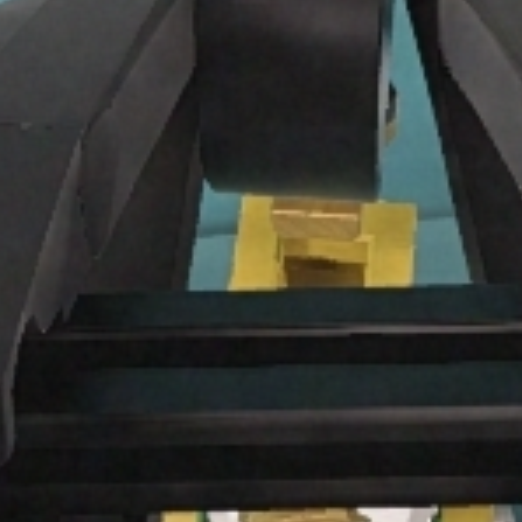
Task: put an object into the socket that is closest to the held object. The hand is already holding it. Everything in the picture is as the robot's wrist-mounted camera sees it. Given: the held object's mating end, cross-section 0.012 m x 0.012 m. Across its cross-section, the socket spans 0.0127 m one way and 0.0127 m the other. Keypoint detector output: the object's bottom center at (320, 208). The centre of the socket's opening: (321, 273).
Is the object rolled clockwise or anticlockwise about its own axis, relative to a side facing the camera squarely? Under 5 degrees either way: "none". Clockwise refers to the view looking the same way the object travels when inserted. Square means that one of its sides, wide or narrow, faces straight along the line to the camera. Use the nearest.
clockwise
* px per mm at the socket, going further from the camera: 6.3
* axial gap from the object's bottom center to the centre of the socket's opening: 11.9 mm
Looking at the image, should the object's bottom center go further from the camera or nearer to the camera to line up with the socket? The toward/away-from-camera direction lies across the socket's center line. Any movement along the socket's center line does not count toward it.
nearer
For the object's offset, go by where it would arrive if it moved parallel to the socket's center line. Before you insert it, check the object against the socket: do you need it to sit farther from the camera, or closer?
Closer
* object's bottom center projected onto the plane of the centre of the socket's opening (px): (320, 249)
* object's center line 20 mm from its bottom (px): (317, 127)
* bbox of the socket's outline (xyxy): [271, 229, 370, 320]
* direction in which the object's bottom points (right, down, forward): [0.02, 0.65, 0.76]
